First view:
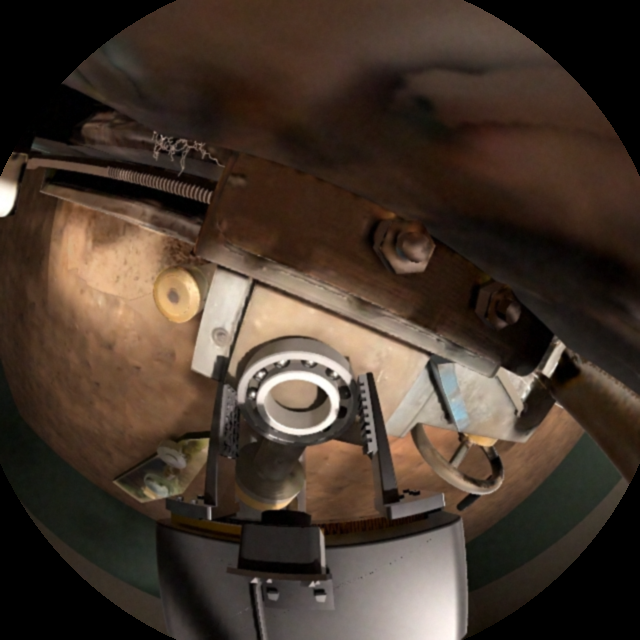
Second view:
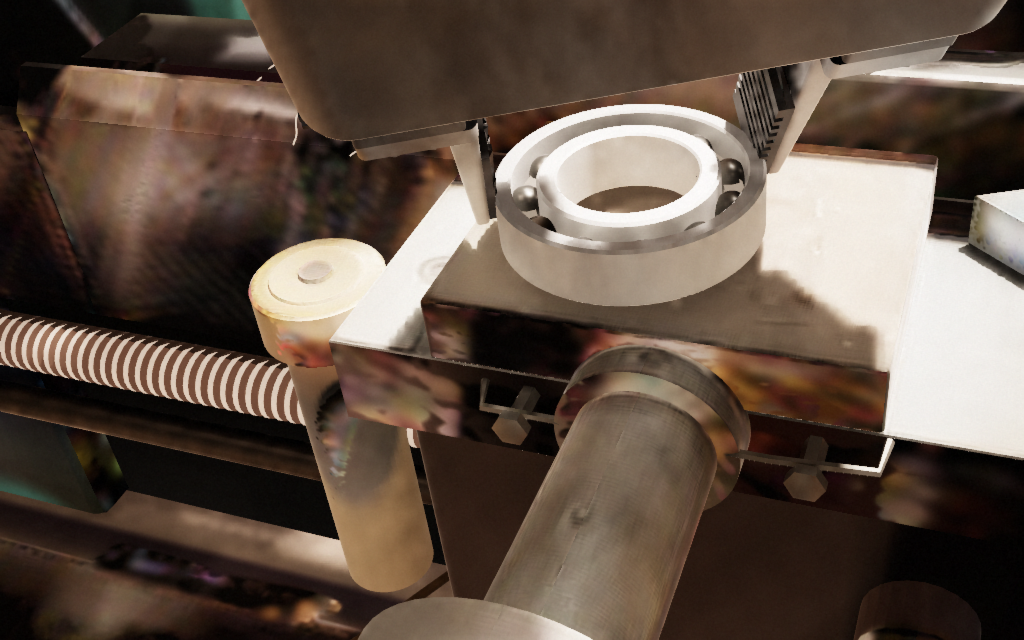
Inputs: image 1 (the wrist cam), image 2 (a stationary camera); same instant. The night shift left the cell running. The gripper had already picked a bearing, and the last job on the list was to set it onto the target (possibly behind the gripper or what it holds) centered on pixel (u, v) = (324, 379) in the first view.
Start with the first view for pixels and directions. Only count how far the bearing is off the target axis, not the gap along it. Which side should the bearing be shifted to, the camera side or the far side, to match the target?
The camera side, 4 mm.

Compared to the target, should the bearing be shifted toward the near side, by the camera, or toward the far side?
Toward the near side, 4 mm.

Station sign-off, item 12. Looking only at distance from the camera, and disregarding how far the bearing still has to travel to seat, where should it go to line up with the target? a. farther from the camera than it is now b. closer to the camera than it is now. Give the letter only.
b

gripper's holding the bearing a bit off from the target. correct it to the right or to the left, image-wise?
to the right

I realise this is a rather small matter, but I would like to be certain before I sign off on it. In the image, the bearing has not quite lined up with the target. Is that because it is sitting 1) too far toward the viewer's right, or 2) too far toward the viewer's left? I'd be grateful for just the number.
2
